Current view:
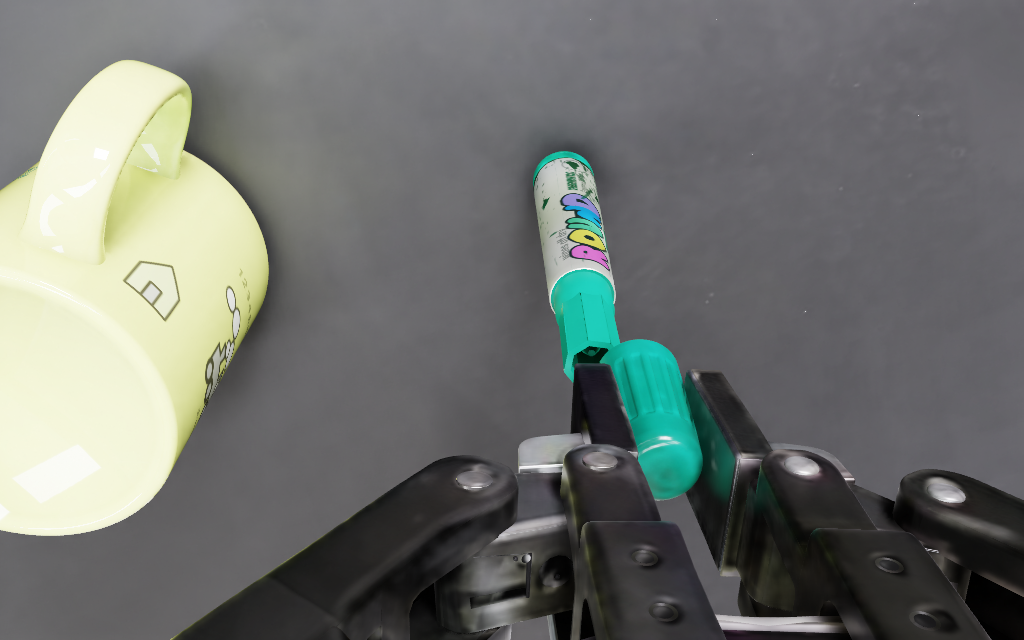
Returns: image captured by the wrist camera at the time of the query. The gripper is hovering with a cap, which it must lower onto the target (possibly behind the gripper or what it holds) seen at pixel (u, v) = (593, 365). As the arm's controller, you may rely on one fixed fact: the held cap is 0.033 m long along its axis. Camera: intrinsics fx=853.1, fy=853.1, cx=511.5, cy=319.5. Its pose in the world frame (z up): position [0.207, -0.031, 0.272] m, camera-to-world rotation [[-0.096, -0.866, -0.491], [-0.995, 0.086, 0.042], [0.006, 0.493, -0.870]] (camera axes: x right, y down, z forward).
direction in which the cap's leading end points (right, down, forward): [0.00, -0.45, 0.89]
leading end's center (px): (636, 375)
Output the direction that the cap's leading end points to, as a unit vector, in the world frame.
[-0.05, 0.00, -1.00]
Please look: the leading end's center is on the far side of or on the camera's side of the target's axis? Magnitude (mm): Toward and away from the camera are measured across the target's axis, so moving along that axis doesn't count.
0.5 mm to the camera's side
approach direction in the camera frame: [-0.01, -0.49, 0.87]
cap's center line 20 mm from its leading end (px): (650, 430)
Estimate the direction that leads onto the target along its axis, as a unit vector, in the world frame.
[0.00, 0.00, -1.00]
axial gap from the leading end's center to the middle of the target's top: 7.5 mm
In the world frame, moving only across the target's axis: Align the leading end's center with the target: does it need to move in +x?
no
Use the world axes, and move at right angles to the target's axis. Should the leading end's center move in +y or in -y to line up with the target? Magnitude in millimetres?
8.2 mm +y
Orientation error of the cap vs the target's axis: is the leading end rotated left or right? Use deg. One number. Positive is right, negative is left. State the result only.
0
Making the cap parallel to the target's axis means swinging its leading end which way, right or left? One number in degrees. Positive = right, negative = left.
0
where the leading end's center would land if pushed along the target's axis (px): (631, 356)
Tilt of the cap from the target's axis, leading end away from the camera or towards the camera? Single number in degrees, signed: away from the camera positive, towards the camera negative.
3
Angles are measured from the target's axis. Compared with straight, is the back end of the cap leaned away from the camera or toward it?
Toward the camera
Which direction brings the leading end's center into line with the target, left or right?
left
